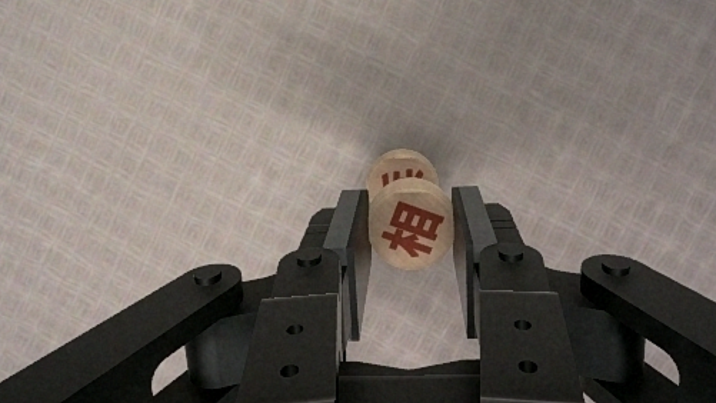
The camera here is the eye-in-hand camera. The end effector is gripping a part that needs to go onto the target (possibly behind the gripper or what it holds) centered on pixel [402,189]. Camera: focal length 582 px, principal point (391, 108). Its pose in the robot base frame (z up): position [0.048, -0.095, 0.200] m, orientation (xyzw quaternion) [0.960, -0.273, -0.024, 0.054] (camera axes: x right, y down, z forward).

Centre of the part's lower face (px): (411, 215)
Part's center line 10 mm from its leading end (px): (411, 230)
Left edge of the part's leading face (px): (369, 214)
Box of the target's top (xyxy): [367, 155, 437, 223]
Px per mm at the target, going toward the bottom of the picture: 2.9
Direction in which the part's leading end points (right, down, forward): [0.03, -0.22, 0.98]
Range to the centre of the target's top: 19.5 cm
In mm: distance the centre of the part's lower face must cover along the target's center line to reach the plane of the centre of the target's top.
Hard to tell when looking along the axis: about 20 to 41 mm. A side view would settle it.
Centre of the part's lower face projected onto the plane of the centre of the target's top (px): (409, 189)
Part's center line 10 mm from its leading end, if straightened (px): (412, 226)
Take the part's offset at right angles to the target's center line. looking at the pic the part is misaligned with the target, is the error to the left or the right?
to the right
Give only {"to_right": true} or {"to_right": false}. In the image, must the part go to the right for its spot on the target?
{"to_right": false}
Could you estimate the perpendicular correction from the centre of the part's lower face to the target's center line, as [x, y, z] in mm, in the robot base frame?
[-2.1, 1.3, 0.0]
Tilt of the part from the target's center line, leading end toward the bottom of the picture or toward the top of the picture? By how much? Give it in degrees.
Up, 6°
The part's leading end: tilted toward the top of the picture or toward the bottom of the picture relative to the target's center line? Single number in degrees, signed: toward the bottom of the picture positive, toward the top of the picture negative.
-6
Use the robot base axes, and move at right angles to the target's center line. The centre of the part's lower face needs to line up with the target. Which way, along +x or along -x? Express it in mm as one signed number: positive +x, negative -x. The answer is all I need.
-2.1
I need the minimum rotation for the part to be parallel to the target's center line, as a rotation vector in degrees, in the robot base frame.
[-5, 4, 0]
